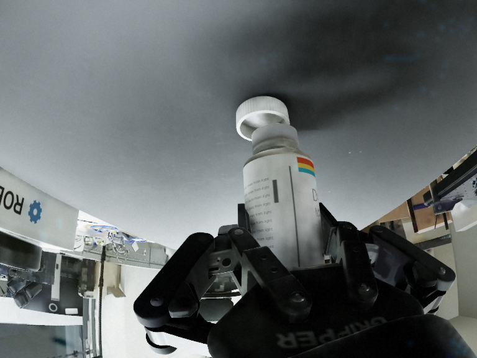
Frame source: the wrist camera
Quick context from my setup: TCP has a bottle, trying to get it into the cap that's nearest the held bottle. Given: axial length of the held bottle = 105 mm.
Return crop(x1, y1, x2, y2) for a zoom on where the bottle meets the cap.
crop(140, 60, 390, 310)
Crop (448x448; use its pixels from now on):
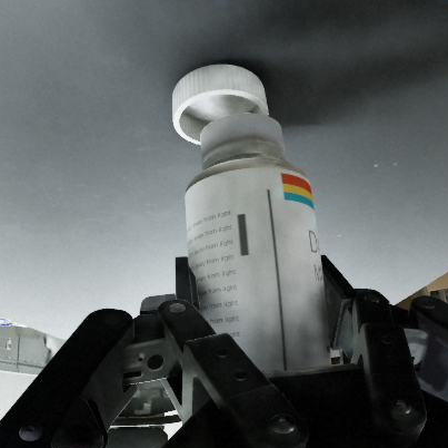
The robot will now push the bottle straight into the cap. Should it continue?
No. Swing the bottle's tail end 5° toward the camera, pivoting on its leading end. Move the bottle 7.6 mm left and 7.1 mm toward the camera. Then slide it straight in.
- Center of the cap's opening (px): (221, 121)
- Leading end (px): (241, 135)
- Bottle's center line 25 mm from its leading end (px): (247, 189)
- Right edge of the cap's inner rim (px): (263, 116)
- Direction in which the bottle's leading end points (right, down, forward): [-0.04, -0.94, 0.33]
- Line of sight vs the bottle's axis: 61°
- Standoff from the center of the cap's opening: 3.2 mm
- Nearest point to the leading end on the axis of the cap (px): (221, 127)
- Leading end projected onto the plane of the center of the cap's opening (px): (240, 128)
